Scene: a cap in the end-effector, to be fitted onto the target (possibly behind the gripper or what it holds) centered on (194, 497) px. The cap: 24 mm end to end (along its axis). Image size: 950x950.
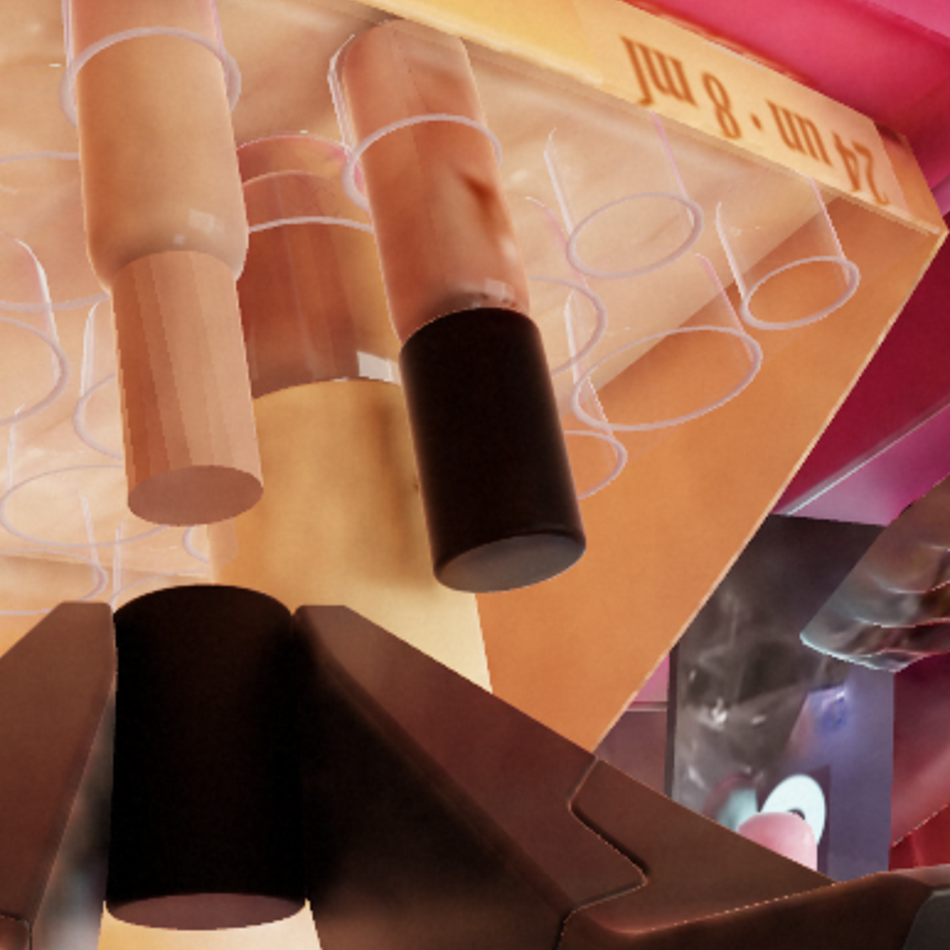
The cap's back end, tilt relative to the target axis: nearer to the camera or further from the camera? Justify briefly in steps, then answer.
If it were straight, the cap would be seen about 69° from end-on
It's seen about 66° from end-on
Its back end leans 69 - 66 = 3° nearer to the camera, so its leading end points further from the camera
Final answer: Nearer
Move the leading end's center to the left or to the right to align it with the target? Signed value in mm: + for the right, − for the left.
0.5
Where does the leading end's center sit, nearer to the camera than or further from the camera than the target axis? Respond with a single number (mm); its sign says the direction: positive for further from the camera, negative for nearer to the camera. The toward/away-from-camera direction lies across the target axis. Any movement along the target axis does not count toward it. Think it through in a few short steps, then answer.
Leading end at (201, 620), target at (194, 497)
Gap along the axis ≈ 9.4 mm
Pushed straight on, it lands at (190, 513)
Its miss has a component of 15.7 px further from the camera
Scale that way ≈ 5.28 px/mm
Offset = 15.7 / 5.28 = 3.0 mm
Final answer: 3.0
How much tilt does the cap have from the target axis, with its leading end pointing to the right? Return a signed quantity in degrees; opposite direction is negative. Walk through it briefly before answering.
Leading end at (201, 620)
20 mm back along its center line: (206, 866)
If it were straight, that would be at (224, 868)
The difference has a component of 17.5 px to the left
At about 13.51 px/mm, that's 17.5 / 13.51 = 1.3 mm
Its back end leans asin(1.3 / 20) = 4° that way, so its leading end points to the right
Final answer: 4
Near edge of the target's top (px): (191, 466)
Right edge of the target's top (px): (263, 489)
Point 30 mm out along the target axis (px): (231, 868)
